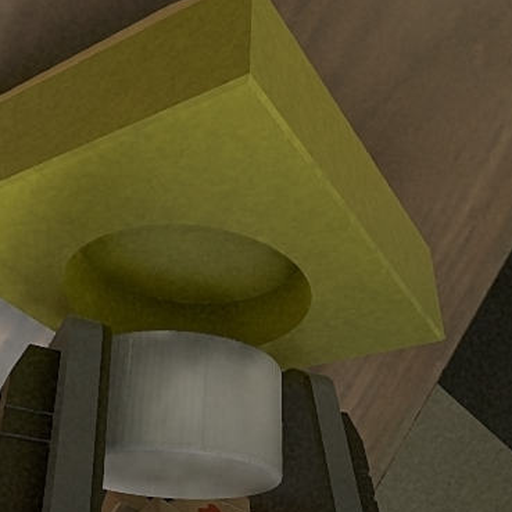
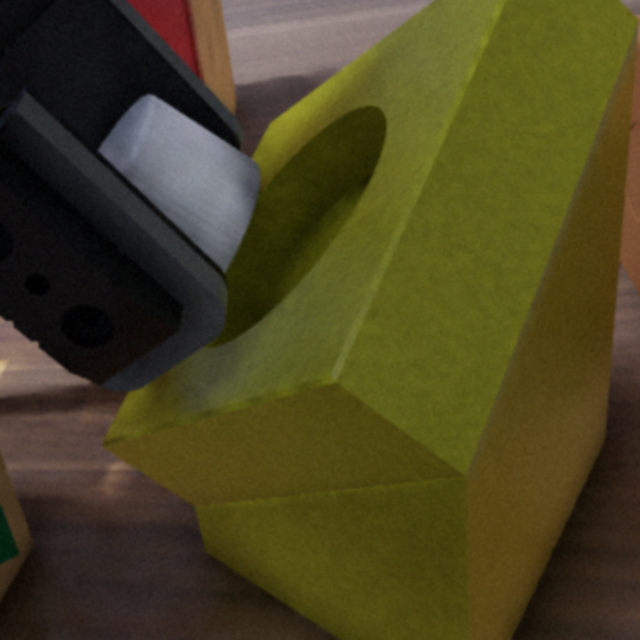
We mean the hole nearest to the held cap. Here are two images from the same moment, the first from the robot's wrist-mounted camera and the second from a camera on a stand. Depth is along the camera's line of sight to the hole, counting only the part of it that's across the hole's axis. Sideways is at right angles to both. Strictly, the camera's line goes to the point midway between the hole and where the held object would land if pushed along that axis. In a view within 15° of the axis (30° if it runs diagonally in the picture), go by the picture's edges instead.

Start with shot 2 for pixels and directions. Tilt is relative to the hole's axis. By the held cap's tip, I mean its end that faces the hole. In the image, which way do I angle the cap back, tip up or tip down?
Tip down
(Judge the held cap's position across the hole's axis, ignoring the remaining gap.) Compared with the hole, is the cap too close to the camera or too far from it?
Too far
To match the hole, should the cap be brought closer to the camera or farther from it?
Closer
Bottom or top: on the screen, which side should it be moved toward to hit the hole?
top
